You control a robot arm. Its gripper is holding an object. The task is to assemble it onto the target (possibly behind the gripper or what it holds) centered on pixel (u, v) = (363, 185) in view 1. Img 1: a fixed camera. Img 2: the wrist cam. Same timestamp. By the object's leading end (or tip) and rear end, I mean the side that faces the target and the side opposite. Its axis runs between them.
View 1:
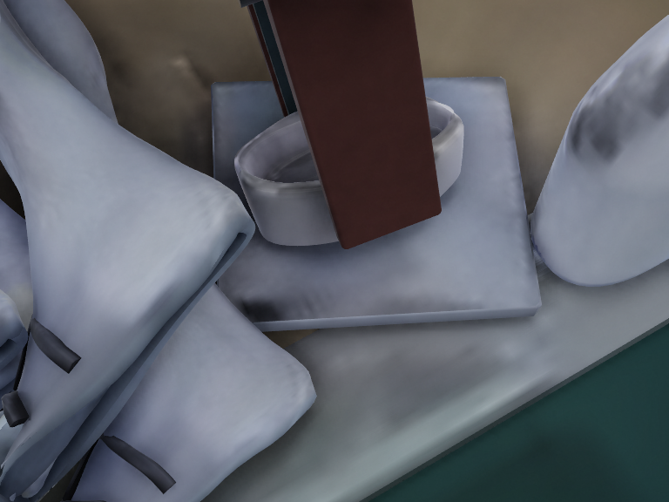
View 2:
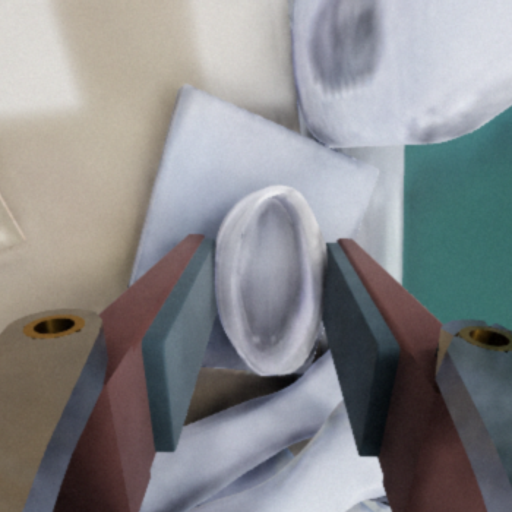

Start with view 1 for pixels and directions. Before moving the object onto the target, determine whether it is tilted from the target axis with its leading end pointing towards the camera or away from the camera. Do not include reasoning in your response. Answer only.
Towards
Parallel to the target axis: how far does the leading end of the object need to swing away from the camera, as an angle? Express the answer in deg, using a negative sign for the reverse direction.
11
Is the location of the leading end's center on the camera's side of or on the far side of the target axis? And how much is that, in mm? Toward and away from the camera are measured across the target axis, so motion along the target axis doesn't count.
Camera's side, 3 mm
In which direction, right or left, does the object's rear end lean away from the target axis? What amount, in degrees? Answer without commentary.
Left, 5°
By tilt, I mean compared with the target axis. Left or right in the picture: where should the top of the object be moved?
Right
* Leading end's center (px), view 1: [356, 187]
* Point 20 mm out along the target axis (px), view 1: [362, 137]
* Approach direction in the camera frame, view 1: [0.04, 0.42, 0.90]
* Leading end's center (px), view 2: [263, 273]
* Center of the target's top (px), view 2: [251, 262]
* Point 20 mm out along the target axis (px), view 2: [278, 279]
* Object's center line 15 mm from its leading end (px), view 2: [273, 289]
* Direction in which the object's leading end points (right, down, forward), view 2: [-0.18, -0.43, 0.88]
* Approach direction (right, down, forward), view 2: [-0.37, -0.39, 0.84]
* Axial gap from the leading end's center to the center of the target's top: 4 mm
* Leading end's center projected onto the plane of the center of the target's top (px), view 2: [258, 270]
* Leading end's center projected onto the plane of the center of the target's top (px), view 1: [356, 196]
